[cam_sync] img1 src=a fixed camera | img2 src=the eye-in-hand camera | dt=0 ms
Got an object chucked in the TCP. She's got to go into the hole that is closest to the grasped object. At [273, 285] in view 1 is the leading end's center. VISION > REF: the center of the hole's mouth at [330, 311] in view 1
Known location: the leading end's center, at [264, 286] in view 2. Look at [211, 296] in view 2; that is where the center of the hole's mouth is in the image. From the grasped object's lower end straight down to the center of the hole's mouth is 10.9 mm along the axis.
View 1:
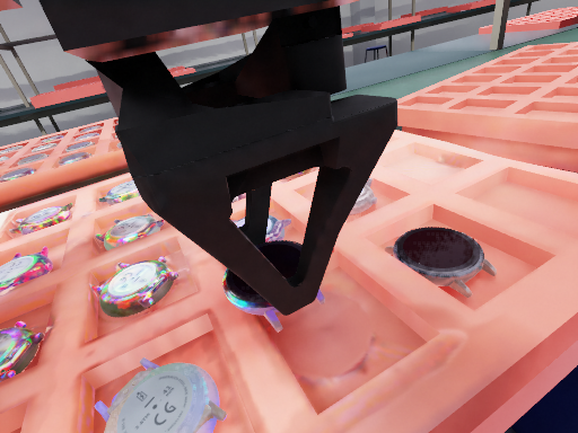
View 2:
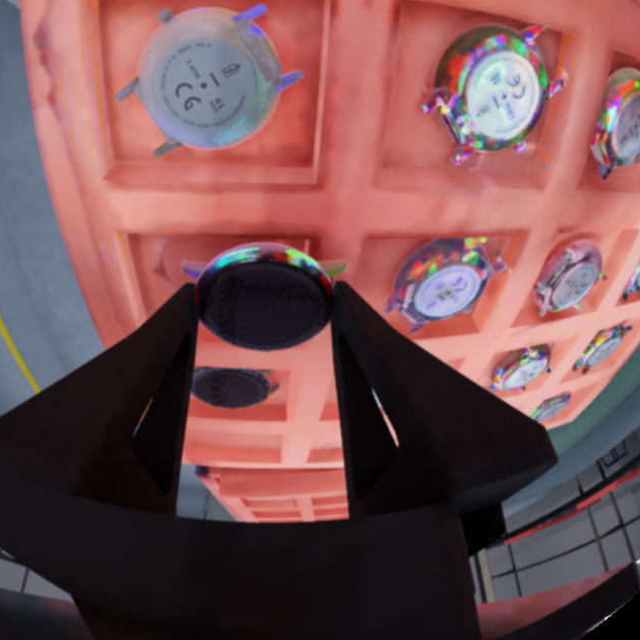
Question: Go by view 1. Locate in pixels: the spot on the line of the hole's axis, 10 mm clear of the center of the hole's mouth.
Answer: [328, 295]
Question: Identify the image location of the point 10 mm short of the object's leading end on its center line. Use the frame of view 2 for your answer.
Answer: [263, 308]
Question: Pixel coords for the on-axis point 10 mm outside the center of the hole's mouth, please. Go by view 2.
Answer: [207, 316]
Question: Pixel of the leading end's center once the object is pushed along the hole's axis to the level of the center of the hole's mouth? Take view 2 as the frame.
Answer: [265, 265]
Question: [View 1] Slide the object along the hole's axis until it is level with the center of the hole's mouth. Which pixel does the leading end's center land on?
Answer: [278, 301]
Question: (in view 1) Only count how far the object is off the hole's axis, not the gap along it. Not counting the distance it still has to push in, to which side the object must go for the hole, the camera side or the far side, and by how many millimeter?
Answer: To the camera side, 13 mm.
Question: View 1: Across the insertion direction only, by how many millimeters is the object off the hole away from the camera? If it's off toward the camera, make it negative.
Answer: +13 mm
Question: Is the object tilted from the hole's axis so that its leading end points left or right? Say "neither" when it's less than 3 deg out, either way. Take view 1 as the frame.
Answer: neither
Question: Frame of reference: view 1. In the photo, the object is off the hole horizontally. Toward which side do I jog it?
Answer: The right side
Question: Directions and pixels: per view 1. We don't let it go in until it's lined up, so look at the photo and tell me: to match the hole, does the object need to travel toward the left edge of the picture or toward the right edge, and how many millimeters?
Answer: Toward the right edge, 22 mm
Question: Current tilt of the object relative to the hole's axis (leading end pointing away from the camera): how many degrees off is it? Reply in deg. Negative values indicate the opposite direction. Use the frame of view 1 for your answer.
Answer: 0.4
